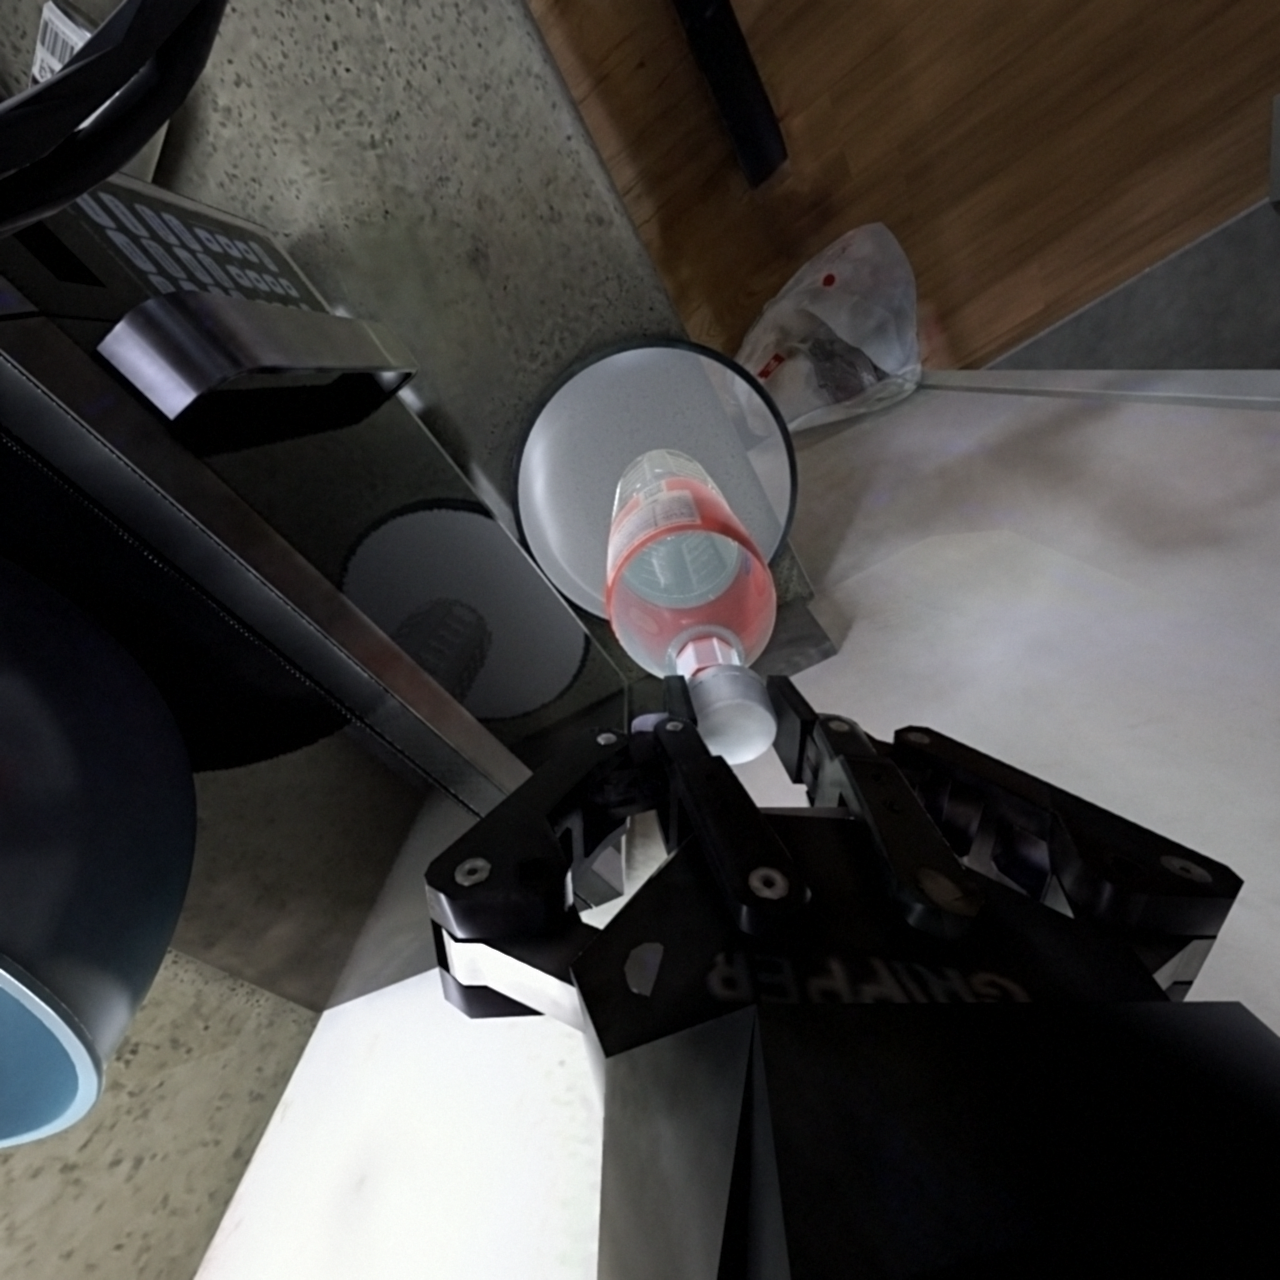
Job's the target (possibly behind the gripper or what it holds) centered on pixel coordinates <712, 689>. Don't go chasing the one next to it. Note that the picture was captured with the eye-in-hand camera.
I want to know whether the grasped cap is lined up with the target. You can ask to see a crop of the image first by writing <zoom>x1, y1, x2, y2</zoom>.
<zoom>640, 630, 790, 780</zoom>
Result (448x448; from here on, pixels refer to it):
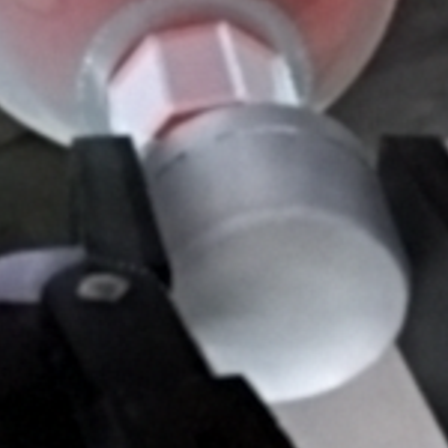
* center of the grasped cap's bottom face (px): (249, 200)
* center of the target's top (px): (215, 176)
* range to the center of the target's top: 17.7 cm
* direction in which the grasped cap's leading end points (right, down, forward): [-0.02, -0.54, 0.84]
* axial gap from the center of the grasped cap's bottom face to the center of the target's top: 3.5 mm
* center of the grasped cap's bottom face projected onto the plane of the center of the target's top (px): (244, 183)
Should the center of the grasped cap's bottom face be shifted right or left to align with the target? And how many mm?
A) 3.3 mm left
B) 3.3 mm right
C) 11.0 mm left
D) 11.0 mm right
A
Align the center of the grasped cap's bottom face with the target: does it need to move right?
no
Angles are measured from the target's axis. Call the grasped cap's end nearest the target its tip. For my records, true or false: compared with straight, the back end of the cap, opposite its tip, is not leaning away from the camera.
False
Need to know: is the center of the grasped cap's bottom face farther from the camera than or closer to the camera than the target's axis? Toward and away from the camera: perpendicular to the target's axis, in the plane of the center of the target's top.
farther
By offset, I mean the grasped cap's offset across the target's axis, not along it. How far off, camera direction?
2.2 mm too far from the camera.
